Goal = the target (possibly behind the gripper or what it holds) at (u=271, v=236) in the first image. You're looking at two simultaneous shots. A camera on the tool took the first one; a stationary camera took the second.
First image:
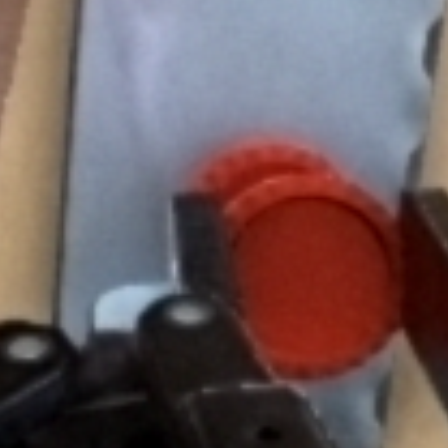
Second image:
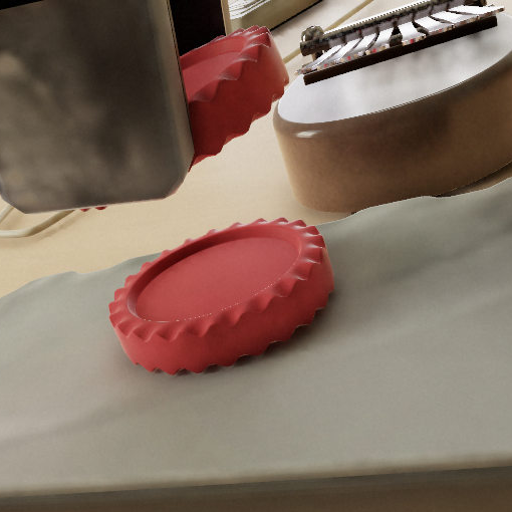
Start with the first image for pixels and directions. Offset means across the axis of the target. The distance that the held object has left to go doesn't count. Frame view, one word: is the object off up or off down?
down

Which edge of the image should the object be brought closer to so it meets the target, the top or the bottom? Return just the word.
top

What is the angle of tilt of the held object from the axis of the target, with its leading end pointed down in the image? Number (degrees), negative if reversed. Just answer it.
+8

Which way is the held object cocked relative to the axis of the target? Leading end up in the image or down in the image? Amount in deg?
8 deg down

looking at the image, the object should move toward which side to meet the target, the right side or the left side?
the left side

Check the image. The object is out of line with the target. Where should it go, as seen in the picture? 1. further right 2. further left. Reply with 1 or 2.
2
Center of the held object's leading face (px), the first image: [301, 273]
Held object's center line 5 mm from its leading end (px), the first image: [306, 278]
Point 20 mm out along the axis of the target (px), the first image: [297, 268]
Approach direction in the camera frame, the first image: [-0.04, -0.23, 0.97]
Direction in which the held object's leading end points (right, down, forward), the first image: [0.02, -0.09, 1.00]
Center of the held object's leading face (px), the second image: [176, 140]
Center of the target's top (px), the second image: [212, 270]
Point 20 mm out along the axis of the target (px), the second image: [160, 132]
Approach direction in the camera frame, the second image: [0.34, 0.78, 0.52]
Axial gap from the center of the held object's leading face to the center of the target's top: 18 mm
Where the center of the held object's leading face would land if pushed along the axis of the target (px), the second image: [222, 264]
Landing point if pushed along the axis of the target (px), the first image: [277, 243]
